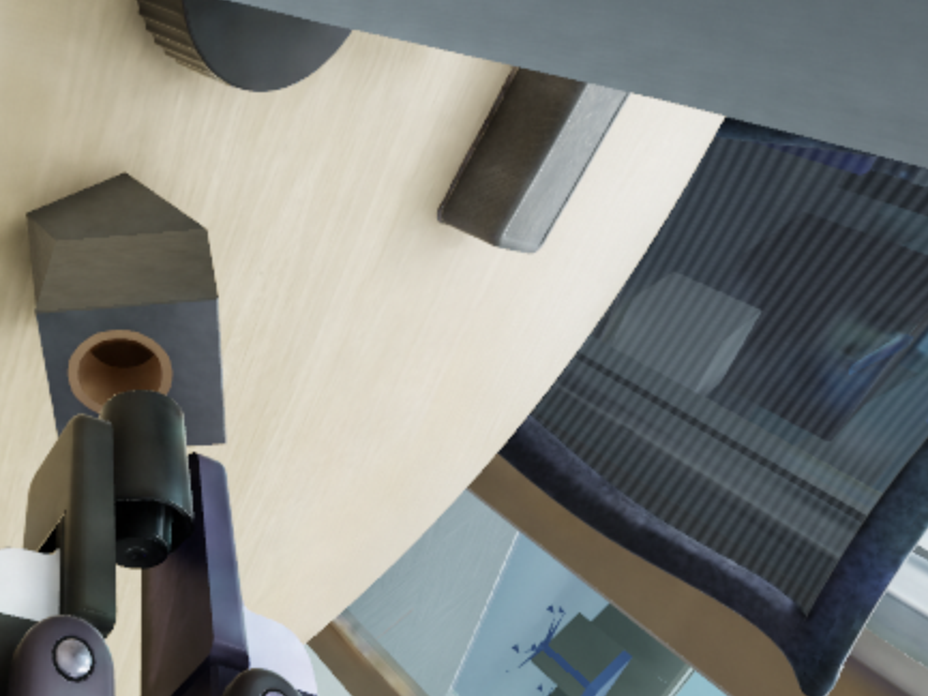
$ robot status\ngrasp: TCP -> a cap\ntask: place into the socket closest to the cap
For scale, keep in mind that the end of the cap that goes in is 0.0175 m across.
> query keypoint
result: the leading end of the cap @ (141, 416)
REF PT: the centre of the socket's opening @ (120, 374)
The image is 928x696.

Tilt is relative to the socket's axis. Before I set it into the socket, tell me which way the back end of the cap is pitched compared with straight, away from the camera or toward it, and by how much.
Away from the camera by 13°
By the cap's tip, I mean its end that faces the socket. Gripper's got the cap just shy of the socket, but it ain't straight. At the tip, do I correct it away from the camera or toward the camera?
Away
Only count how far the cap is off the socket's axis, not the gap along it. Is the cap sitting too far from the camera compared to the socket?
No
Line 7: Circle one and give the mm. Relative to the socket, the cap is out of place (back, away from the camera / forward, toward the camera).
Forward, toward the camera, 5.4 mm
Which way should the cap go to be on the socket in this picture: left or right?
left
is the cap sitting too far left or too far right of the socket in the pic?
too far right
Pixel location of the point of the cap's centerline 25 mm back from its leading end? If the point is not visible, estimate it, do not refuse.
(137, 541)
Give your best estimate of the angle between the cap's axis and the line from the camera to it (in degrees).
51 degrees
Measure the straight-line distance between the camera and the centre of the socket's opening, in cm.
15.8 cm
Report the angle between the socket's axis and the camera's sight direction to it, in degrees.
35 degrees
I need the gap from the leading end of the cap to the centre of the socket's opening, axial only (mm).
20.9 mm
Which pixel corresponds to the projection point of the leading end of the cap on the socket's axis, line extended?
(115, 438)
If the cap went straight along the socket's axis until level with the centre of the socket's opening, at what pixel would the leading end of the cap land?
(143, 354)
